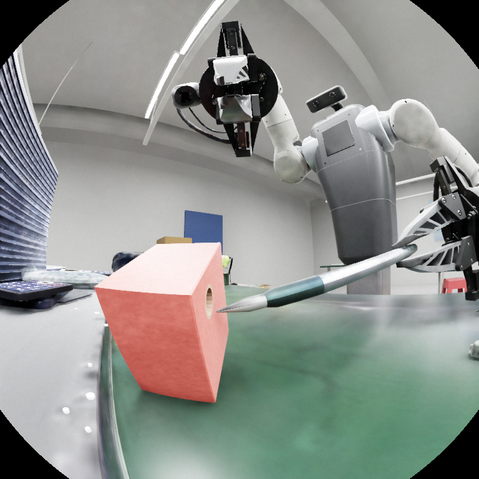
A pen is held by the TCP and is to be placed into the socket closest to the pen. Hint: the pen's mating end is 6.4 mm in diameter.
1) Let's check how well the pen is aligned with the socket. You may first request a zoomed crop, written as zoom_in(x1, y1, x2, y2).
zoom_in(190, 250, 290, 350)
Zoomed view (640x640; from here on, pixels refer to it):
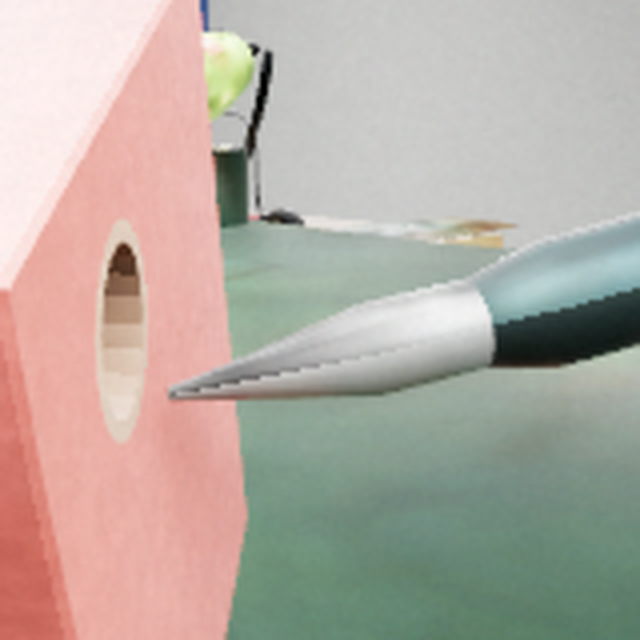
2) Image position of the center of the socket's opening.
x=123, y=330
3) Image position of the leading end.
x=168, y=394
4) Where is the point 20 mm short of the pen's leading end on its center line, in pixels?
x=442, y=332
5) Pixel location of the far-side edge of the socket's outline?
x=143, y=333
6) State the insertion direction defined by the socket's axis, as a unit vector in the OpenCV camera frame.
[-1.00, 0.03, 0.08]
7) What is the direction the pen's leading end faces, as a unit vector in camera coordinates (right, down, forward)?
[-0.94, 0.13, -0.31]
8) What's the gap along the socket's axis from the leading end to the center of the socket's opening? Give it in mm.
1.1 mm
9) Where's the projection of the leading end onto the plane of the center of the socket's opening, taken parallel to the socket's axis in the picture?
x=151, y=394
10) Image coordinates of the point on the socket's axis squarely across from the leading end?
x=141, y=331
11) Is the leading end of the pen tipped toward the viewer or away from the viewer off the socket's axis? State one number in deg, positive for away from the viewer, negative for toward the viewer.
-20
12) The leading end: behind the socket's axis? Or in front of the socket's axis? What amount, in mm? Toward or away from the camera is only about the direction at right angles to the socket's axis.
8.4 mm behind
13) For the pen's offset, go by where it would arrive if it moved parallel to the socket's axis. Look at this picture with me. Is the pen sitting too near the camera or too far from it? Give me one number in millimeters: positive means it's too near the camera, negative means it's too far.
-8.4 mm
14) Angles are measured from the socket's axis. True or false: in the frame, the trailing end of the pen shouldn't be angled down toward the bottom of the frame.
False
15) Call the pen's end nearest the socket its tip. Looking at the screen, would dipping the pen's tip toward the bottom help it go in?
No
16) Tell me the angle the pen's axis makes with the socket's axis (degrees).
23
